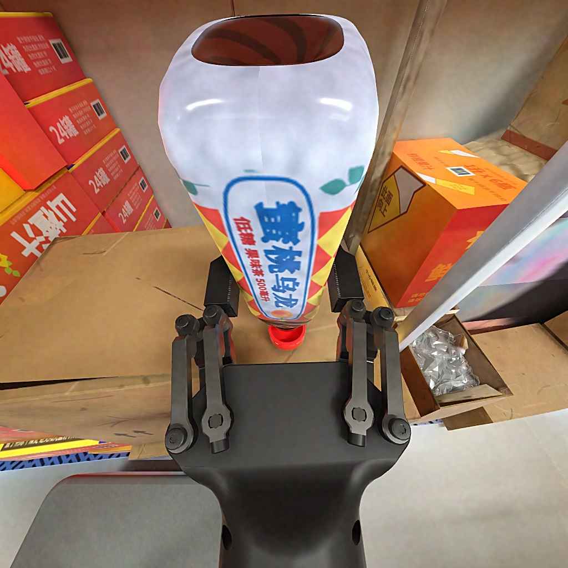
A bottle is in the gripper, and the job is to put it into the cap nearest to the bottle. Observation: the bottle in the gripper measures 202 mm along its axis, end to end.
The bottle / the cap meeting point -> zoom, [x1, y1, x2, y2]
[170, 230, 360, 420]
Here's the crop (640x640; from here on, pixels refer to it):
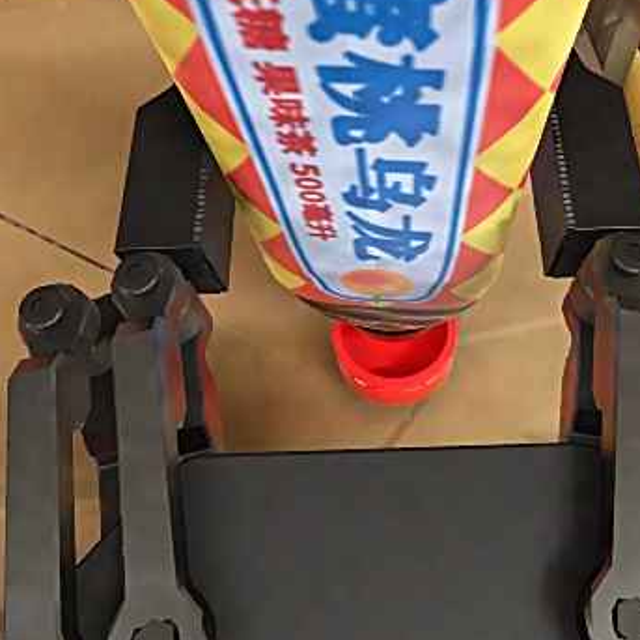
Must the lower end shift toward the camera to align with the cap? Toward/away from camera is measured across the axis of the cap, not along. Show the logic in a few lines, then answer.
Lower end at (393, 289), cap at (394, 327)
Gap along the axis ≈ 8.5 mm
Pushed straight in, it lands at (394, 303)
Its miss has a component of 24.0 px away from the camera
Scale that way ≈ 2.78 px/mm
Offset = 24.0 / 2.78 = 8.6 mm
So: Yes
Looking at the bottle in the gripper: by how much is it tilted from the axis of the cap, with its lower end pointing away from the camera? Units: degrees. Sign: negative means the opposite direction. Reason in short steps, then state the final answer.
Lower end at (393, 289)
50 mm back along its center line: (389, 222)
If it were straight, that would be at (390, 192)
The difference has a component of 27.7 px toward the camera
At about 3.09 px/mm, that's 27.7 / 3.09 = 9.0 mm
Its upper end leans asin(9.0 / 50) = 10° that way, so its lower end points away from the camera
So: 10
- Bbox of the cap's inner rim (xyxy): [340, 280, 448, 378]
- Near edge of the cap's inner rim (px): (396, 378)
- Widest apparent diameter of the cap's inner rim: 108 px
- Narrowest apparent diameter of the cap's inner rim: 97 px
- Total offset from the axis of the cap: 8.7 mm
